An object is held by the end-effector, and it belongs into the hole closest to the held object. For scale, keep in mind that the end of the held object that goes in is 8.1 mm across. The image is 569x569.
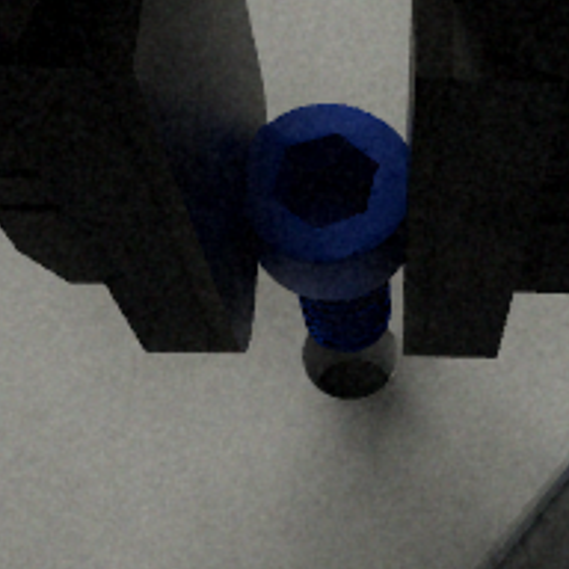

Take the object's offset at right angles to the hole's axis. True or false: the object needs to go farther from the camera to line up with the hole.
False
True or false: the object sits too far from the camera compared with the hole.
True
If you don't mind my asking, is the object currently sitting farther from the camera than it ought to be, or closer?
farther
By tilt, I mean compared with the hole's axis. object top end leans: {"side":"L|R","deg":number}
{"side":"L","deg":2}
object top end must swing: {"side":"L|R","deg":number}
{"side":"R","deg":2}
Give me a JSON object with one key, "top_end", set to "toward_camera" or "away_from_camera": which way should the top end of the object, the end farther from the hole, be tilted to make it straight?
{"top_end": "away_from_camera"}
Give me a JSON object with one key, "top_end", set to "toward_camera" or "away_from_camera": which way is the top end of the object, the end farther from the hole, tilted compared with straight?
{"top_end": "toward_camera"}
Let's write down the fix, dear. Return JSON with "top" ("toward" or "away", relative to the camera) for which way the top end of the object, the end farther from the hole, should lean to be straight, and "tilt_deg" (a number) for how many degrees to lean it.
{"top": "away", "tilt_deg": 3}
